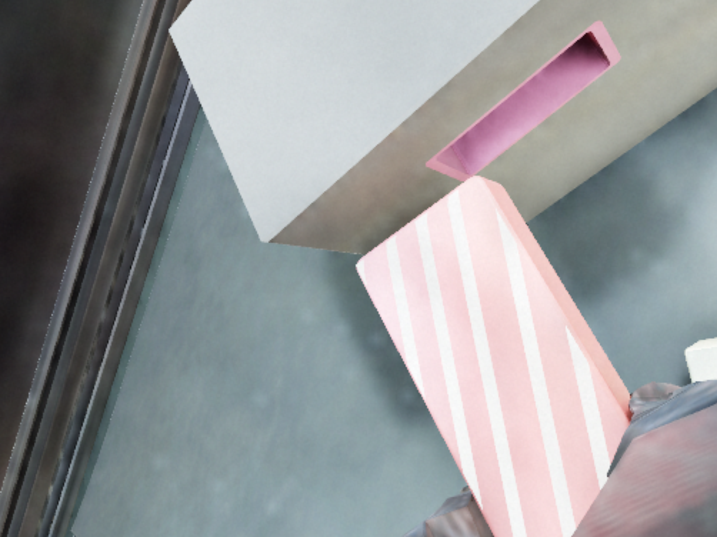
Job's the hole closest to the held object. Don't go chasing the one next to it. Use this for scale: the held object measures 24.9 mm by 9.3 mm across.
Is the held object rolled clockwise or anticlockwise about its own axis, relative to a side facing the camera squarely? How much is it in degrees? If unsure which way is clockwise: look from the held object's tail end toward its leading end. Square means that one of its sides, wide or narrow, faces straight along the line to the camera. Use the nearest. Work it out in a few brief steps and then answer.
Across its leading end, its midline runs from (367, 263) to (489, 175)
Square to the camera, that would run from (355, 260) to (494, 182)
So it's rolled about 21° anticlockwise
Final answer: Anticlockwise, 21 degrees

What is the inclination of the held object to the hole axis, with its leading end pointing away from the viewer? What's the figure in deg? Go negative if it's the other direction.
-5

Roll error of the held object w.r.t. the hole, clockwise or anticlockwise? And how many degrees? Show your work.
Across its leading end, its midline runs from (367, 263) to (489, 175)
Matched to the hole, that would run from (368, 263) to (488, 174)
So it's rolled about 1° clockwise
Final answer: Clockwise, 1 degree

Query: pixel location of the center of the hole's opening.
(522, 112)

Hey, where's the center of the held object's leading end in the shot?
(424, 221)

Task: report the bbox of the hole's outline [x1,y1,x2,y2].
[433, 29, 611, 175]

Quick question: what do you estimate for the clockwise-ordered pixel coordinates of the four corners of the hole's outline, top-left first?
(433, 159), (590, 29), (611, 64), (470, 175)

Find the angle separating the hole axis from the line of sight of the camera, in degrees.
64 degrees

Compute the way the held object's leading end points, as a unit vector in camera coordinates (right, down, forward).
[-0.47, -0.85, 0.23]

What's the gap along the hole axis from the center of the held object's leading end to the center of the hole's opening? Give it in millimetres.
8.4 mm

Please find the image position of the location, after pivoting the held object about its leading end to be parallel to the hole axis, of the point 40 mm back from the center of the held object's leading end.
(559, 464)

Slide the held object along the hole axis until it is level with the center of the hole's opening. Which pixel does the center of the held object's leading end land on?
(401, 179)
